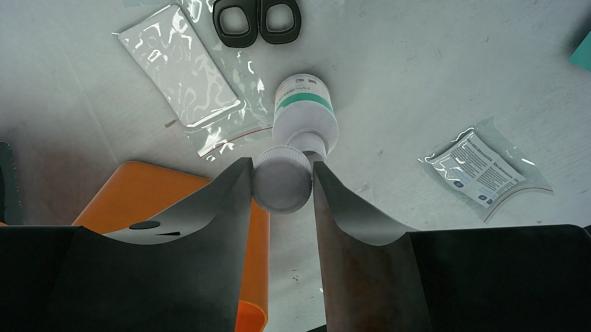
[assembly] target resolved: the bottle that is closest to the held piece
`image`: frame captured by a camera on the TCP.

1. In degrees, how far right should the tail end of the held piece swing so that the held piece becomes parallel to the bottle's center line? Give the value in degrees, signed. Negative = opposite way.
0

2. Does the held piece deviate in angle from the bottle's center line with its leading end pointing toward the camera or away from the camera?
away

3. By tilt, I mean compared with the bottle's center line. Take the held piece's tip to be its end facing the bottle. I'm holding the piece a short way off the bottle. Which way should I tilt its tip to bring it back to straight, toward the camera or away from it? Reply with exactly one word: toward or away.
toward

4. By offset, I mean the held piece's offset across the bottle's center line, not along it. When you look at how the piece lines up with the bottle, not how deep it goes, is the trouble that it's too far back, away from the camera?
No
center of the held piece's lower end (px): [282, 173]
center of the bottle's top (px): [308, 164]
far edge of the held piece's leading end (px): [283, 199]
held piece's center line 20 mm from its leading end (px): [280, 187]
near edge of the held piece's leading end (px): [281, 145]
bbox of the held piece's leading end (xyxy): [254, 145, 311, 199]
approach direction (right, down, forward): [-0.02, -0.56, 0.83]
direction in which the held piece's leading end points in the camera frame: [0.00, -0.29, 0.96]
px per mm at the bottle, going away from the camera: 1.4
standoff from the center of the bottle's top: 30.4 mm
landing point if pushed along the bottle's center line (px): [283, 141]
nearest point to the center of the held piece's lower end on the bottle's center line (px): [311, 197]
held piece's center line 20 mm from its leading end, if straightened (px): [282, 199]
